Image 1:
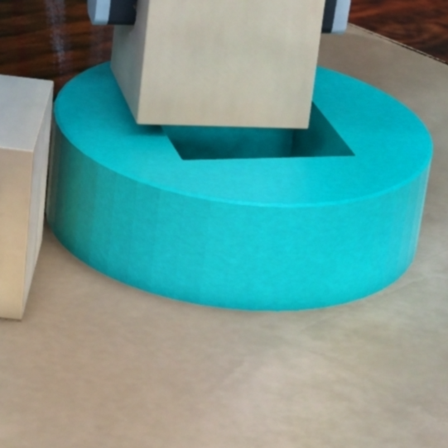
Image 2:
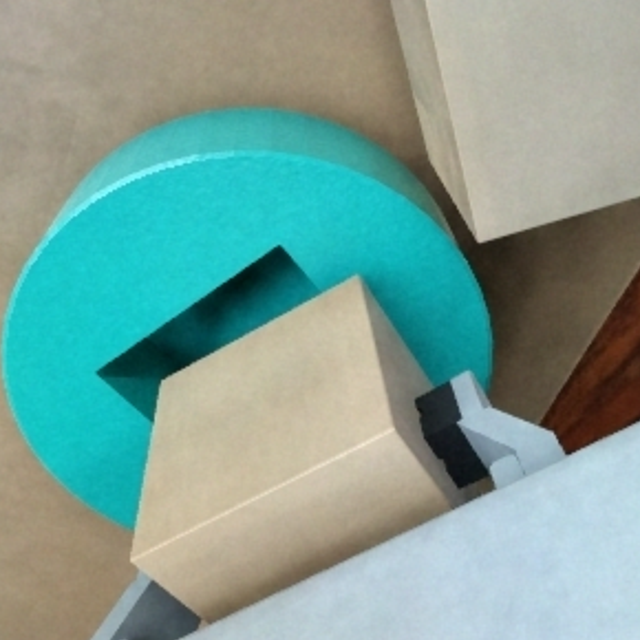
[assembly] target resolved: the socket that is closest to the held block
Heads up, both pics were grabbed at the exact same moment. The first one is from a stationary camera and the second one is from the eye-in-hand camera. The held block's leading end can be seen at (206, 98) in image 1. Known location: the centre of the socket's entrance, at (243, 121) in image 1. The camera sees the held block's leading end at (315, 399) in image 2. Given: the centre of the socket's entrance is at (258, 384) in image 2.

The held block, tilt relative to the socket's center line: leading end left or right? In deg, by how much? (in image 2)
left, 1°

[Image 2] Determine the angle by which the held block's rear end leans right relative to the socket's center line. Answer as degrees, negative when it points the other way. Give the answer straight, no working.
+1

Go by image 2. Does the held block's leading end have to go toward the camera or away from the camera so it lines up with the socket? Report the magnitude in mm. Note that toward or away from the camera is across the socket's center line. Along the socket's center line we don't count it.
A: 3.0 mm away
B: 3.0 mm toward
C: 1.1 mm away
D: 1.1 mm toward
B

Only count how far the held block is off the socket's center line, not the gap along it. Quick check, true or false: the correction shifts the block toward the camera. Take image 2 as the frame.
True

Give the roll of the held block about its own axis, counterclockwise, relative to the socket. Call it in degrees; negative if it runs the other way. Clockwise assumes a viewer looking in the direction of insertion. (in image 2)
-5

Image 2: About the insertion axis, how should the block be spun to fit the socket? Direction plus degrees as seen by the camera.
CCW 5°

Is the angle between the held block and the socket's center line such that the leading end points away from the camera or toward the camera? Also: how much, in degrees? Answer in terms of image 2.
toward, 3°

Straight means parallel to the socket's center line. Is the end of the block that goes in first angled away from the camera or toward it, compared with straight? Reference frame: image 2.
toward

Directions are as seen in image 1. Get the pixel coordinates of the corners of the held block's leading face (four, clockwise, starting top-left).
(109, 67), (271, 73), (308, 129), (136, 124)

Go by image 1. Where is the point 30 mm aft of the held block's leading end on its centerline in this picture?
(215, 17)

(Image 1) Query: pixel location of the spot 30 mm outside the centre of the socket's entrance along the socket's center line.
(253, 42)

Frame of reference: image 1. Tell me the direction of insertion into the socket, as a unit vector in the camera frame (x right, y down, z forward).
[-0.10, 0.89, 0.45]

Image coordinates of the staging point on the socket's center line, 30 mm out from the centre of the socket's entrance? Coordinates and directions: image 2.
(256, 456)

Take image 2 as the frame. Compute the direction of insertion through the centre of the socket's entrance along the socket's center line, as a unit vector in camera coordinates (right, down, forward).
[-0.12, -0.49, 0.86]

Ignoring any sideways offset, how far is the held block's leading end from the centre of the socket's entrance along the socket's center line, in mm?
4.0 mm

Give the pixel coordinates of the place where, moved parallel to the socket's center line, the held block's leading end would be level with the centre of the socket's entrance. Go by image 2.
(314, 391)

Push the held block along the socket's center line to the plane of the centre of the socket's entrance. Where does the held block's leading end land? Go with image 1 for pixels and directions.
(205, 108)

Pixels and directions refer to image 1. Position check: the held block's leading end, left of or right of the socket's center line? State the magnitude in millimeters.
left, 14.0 mm
